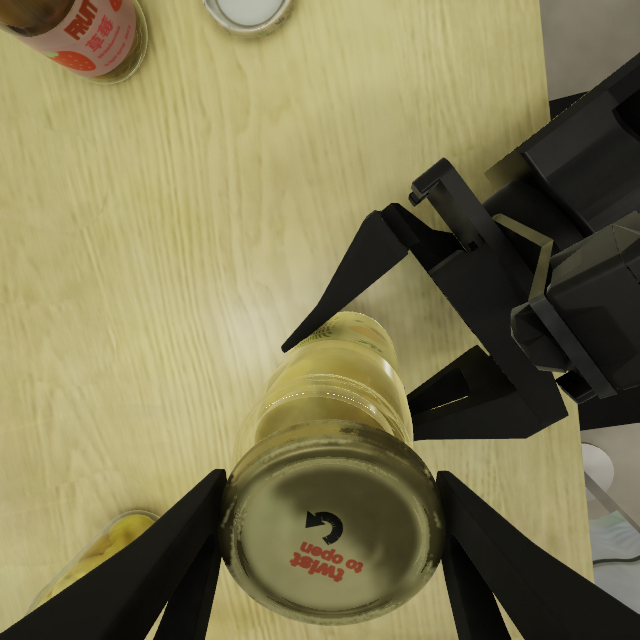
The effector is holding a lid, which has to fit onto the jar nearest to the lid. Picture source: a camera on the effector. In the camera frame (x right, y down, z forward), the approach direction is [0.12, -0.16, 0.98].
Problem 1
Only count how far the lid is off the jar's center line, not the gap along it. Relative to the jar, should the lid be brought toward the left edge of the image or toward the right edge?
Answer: It should be brought toward the left edge.

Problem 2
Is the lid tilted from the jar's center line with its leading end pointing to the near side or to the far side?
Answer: Near side

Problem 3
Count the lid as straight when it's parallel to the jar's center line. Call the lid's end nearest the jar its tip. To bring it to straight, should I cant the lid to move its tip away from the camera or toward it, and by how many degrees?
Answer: Tip away from the camera, 5.1°

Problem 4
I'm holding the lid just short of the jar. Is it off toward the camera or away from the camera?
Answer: It's off away from the camera.

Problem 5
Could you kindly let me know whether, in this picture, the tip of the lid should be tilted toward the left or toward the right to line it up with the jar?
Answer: The tip should be tilted toward the right.

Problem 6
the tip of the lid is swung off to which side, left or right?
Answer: left

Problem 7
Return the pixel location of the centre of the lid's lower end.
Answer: x=330, y=515

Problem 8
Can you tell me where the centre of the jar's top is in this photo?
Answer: x=319, y=477

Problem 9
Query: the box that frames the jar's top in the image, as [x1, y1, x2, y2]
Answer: [229, 388, 413, 559]

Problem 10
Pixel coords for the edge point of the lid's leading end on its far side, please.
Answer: x=313, y=599

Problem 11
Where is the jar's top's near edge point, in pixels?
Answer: x=335, y=389

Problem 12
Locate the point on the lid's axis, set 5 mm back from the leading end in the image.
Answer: x=331, y=531

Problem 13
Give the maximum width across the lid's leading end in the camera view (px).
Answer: 219

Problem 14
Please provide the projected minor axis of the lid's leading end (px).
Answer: 182

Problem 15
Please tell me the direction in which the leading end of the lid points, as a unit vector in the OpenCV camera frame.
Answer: [0.01, -0.26, 0.96]

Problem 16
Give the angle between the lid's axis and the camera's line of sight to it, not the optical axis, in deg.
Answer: 41.5

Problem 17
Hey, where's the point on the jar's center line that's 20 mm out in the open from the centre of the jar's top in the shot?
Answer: x=307, y=525

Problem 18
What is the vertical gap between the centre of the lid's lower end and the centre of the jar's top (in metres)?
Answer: 0.007

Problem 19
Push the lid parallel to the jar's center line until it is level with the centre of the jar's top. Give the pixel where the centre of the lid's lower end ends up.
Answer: x=333, y=499

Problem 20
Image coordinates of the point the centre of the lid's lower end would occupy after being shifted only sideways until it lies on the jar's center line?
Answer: x=315, y=492
